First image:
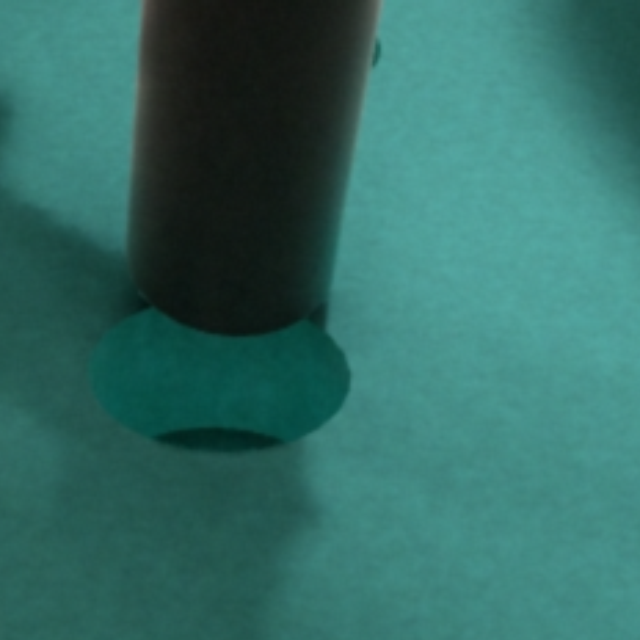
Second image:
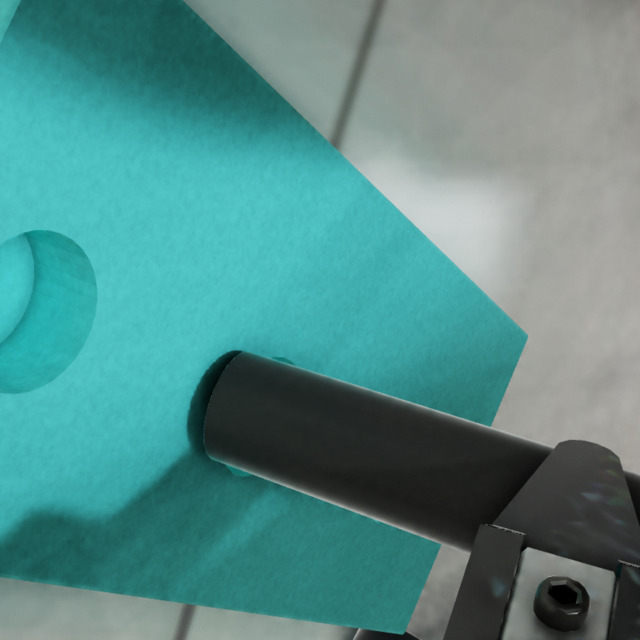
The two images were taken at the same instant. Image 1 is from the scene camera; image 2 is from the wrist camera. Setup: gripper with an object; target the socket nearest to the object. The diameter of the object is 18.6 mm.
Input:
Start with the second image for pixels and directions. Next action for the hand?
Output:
Tilt the object's rear end 5 deg down in the image and 14 deg closer to the camera, pivoting on its leading end. Move the object 13.6 mm farther from the camera. Then guide it straight in.
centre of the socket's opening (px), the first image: [219, 372]
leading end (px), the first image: [230, 258]
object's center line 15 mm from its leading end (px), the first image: [245, 135]
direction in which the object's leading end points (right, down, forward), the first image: [-0.14, 0.55, 0.83]
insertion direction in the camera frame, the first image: [-0.06, 0.74, 0.67]
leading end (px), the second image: [231, 405]
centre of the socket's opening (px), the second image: [263, 417]
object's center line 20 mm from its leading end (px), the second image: [343, 443]
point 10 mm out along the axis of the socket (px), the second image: [307, 436]
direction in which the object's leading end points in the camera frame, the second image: [-0.88, -0.26, 0.40]
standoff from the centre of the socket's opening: 2.7 mm
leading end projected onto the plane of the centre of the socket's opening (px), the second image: [220, 400]
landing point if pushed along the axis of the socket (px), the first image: [229, 283]
